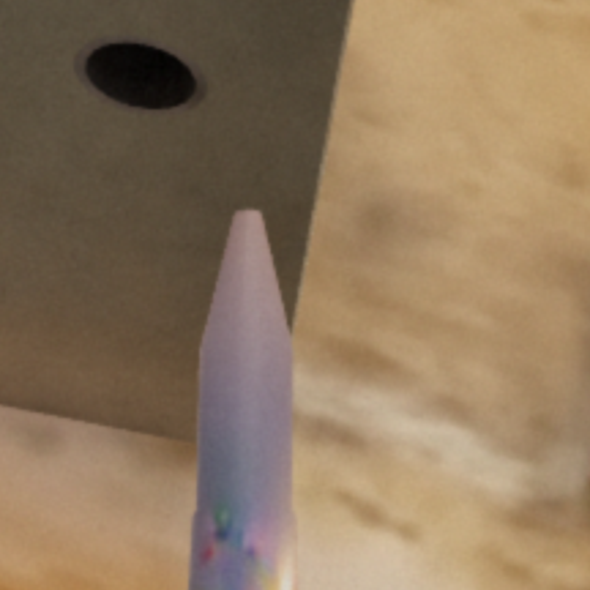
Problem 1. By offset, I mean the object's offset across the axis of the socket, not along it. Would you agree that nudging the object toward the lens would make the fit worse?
No

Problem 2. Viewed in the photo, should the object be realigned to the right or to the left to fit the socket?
Left

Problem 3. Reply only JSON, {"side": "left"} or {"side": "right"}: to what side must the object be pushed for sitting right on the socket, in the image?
{"side": "left"}

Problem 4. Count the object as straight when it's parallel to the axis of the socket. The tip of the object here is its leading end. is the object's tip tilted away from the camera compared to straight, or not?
no

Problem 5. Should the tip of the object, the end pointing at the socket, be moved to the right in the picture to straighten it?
Yes

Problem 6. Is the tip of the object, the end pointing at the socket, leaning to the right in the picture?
No

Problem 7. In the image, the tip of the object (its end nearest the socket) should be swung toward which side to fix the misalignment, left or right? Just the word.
right
